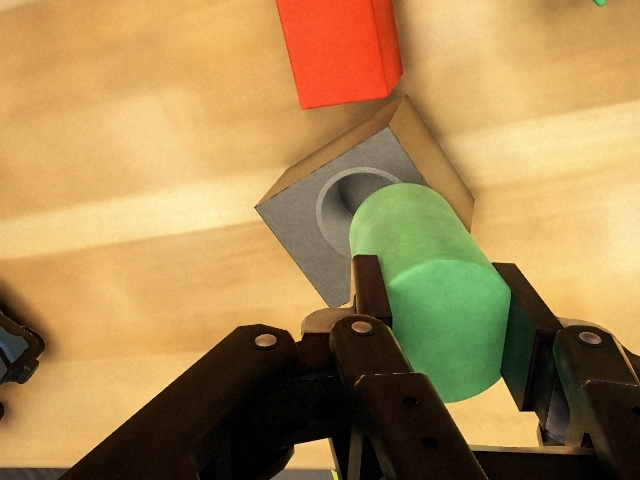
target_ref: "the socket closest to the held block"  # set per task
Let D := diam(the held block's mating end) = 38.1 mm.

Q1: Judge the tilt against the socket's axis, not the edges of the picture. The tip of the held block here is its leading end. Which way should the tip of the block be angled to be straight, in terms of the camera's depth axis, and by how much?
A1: Toward the camera, 13.1°

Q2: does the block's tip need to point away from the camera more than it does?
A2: no

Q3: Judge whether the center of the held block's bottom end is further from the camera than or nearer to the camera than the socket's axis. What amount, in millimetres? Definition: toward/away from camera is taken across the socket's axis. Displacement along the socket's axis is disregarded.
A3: Nearer, 16.2 mm

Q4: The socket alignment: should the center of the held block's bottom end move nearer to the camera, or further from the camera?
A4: Further

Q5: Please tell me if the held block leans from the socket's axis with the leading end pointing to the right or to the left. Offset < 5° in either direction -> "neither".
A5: Left

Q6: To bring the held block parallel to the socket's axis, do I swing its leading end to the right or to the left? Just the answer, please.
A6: Right

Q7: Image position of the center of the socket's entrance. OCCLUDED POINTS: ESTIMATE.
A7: (366, 216)

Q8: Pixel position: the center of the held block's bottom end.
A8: (403, 235)

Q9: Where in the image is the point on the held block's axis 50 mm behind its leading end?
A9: (426, 294)

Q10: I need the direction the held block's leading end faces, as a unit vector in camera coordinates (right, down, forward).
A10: [0.00, -0.33, 0.94]

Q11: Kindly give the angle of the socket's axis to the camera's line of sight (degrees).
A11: 27.9°

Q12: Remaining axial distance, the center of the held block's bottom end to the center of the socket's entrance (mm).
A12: 33.0 mm

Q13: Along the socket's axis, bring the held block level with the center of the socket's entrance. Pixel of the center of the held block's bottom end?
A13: (416, 197)

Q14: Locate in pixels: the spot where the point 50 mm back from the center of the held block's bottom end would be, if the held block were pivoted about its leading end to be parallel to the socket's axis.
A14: (376, 314)
